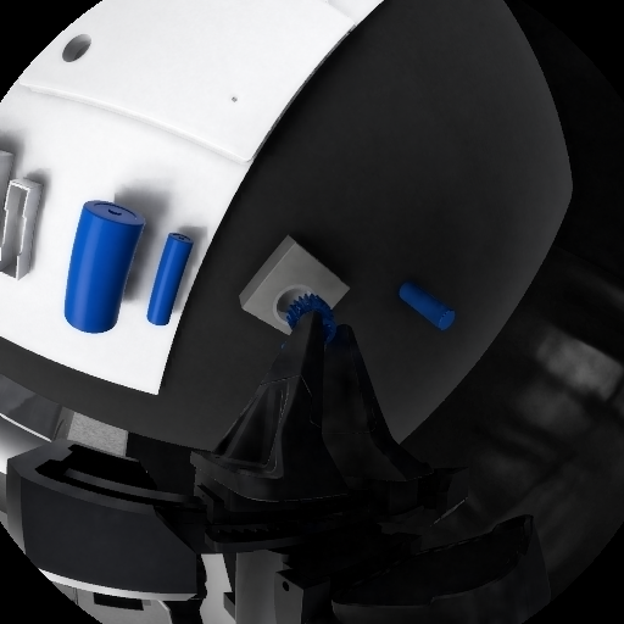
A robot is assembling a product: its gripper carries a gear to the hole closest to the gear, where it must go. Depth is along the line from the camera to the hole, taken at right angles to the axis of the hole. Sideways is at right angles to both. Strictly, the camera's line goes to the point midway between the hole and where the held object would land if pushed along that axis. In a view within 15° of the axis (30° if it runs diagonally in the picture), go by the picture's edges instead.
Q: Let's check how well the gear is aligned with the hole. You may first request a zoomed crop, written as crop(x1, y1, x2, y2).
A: crop(230, 220, 360, 350)
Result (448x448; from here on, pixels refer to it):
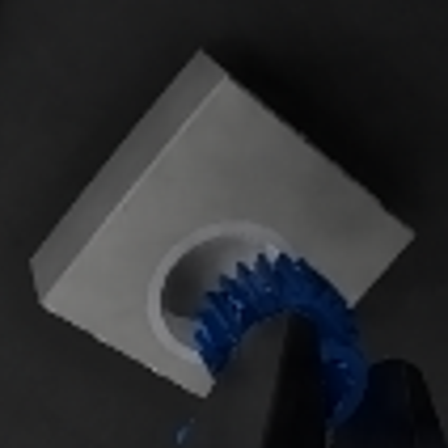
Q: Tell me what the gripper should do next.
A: Tilt the gear's rear end 2 deg left, pivoting on its leading end. Shift the gear 3 mm left and 6 mm away from the camera. Then slide it straight in.
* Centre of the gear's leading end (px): (263, 319)
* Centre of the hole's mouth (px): (226, 295)
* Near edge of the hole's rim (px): (194, 245)
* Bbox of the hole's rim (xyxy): [160, 234, 289, 353]
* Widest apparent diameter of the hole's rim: 136 px
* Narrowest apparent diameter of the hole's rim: 113 px
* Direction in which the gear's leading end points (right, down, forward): [-0.37, -0.46, 0.81]
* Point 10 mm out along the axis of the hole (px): (244, 324)
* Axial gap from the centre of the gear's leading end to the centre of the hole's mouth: 19 mm
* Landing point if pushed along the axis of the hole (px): (226, 263)
